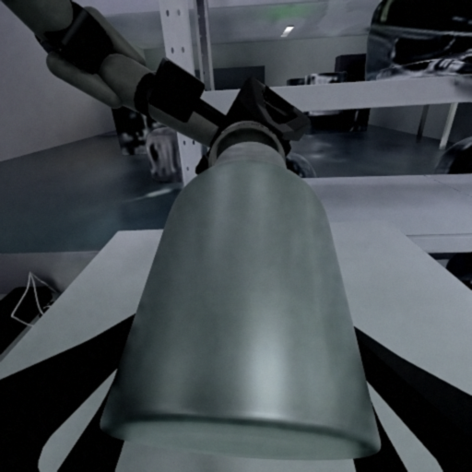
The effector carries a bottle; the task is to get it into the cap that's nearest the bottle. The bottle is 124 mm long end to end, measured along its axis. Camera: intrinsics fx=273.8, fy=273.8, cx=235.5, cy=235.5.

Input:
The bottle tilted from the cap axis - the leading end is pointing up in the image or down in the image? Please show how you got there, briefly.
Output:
Leading end at [249, 175]
50 mm back along its center line: [246, 240]
If it were straight, that would be at [249, 207]
The difference has a component of 36.2 px down in the image
At about 2.11 px/mm, that's 36.2 / 2.11 = 17.2 mm
Its back end leans asin(17.2 / 50) = 20° that way, so its leading end points up in the image
Final answer: Up

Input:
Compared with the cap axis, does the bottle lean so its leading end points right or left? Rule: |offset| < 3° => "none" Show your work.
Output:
Leading end at [249, 175]
50 mm back along its center line: [246, 240]
If it were straight, that would be at [249, 207]
The difference has a component of 1.9 px left
At about 2.32 px/mm, that's 1.9 / 2.32 = 0.8 mm
Its back end leans asin(0.8 / 50) = 1° that way, so its leading end points right
Final answer: none

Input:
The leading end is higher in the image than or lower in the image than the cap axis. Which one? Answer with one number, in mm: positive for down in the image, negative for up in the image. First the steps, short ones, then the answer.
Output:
Leading end at [249, 175], cap at [246, 165]
Gap along the axis ≈ 27.6 mm
Pushed straight in, it lands at [250, 164]
Its miss has a component of 0.6 px up in the image
Scale that way ≈ 1.52 px/mm
Offset = 0.6 / 1.52 = 0.4 mm
Final answer: -0.4
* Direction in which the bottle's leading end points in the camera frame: [0.06, -0.73, 0.68]
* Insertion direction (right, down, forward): [0.05, -0.46, 0.89]
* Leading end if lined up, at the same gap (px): [246, 176]
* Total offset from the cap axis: 2.2 mm
